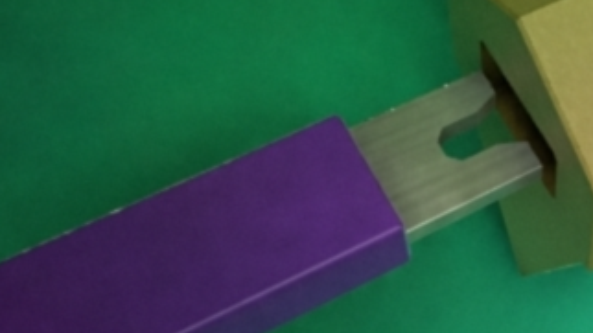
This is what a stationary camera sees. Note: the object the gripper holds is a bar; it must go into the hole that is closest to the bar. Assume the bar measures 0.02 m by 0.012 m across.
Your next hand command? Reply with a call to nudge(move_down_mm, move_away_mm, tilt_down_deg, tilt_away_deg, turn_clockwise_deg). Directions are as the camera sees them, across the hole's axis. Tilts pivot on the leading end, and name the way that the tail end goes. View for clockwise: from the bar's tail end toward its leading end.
nudge(0.1, 0.3, 0, 1, -1)
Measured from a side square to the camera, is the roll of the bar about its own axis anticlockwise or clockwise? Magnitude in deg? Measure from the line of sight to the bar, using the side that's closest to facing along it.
Anticlockwise, 26°
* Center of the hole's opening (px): (518, 120)
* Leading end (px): (511, 123)
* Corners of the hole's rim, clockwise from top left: (479, 35), (557, 157), (555, 202), (483, 88)
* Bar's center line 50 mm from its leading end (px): (169, 284)
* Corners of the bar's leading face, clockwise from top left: (480, 68), (543, 166), (542, 178), (481, 82)
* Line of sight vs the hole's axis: 76°
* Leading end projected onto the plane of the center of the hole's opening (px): (518, 120)
